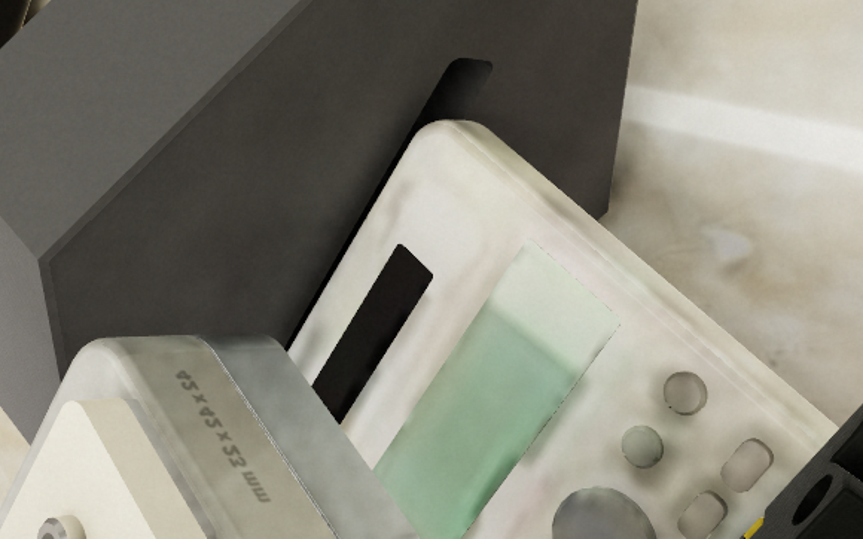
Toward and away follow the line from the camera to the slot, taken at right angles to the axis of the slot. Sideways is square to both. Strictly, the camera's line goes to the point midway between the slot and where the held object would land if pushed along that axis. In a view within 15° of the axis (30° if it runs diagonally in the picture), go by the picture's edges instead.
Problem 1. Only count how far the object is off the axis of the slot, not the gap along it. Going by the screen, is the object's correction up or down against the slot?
The correction is up on the screen.
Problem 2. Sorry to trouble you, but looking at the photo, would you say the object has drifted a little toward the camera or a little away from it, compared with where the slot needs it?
toward
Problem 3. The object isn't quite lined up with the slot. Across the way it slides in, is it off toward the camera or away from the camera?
toward
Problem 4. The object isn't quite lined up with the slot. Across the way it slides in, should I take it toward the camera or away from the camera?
away
